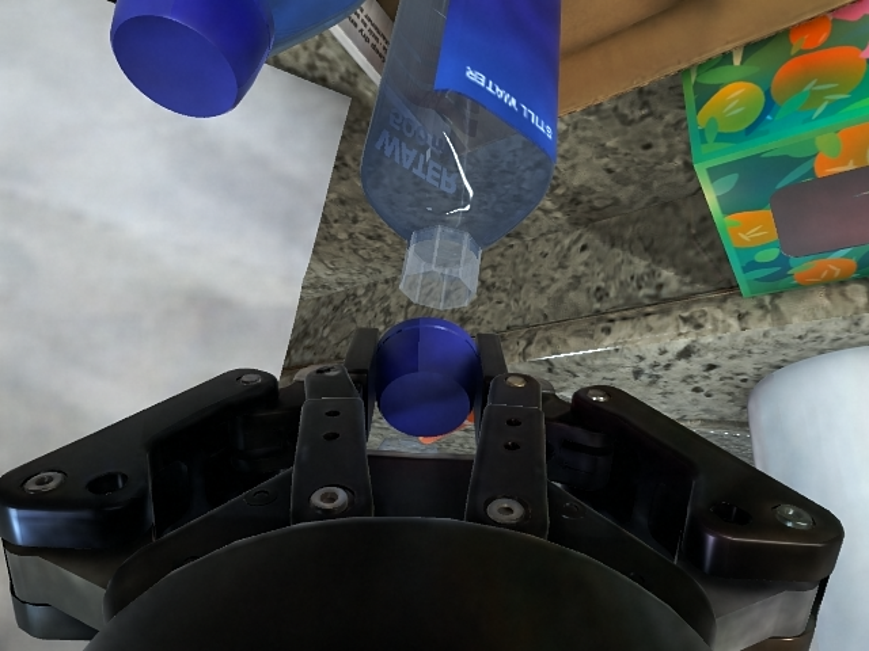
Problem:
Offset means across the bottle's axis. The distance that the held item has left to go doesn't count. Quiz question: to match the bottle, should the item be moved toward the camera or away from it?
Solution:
Away from it

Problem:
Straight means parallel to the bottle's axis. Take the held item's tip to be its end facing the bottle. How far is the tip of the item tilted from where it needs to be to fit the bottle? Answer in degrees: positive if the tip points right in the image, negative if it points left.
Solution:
-4.3°

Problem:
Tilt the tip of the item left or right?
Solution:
Right

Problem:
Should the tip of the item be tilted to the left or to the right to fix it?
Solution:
The tip should be tilted to the right.

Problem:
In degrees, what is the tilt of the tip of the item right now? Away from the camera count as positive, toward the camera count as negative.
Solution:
+26.4°

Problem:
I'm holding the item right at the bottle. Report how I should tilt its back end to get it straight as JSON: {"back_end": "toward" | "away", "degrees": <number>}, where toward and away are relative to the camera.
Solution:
{"back_end": "away", "degrees": 26.4}

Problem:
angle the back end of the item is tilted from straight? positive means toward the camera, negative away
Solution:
+26.4°
